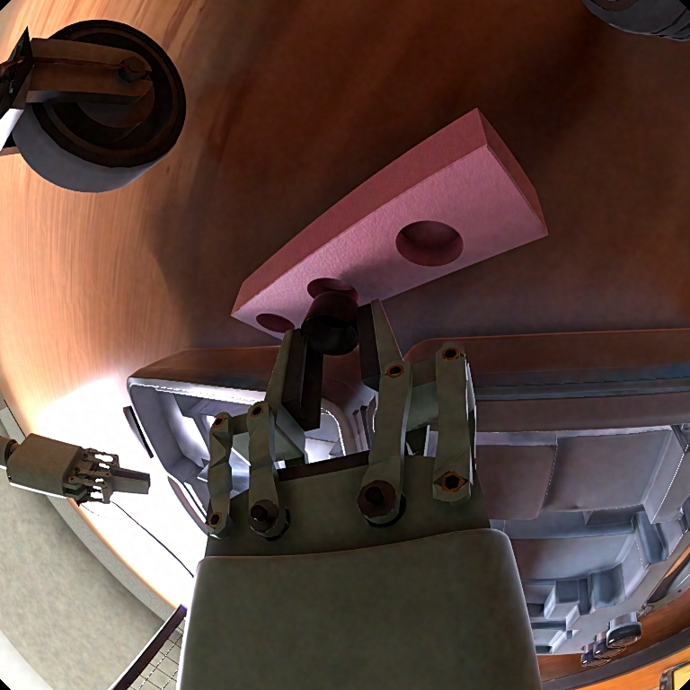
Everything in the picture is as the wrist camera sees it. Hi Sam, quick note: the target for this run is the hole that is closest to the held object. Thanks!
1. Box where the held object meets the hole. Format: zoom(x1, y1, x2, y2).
zoom(290, 230, 410, 350)
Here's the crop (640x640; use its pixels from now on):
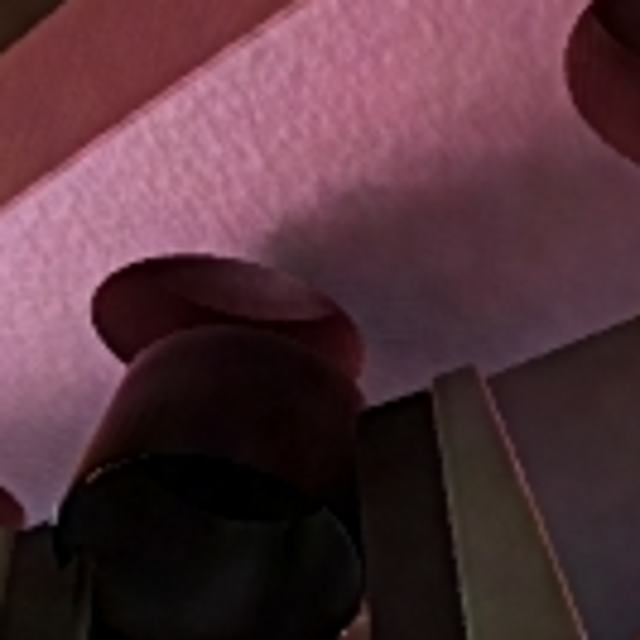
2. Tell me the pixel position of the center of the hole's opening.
(227, 336)
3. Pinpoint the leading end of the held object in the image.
(247, 418)
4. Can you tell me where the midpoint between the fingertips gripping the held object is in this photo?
(260, 551)
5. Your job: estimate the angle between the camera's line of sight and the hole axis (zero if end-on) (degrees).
58
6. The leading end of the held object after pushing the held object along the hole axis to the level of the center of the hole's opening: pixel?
(268, 325)
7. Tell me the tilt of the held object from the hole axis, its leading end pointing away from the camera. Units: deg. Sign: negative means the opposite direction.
16
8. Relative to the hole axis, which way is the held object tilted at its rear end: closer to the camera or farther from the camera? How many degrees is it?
16 deg closer
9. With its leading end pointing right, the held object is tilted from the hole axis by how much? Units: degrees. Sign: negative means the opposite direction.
2
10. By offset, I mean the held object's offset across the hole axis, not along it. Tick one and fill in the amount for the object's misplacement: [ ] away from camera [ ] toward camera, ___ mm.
Toward camera, 4 mm
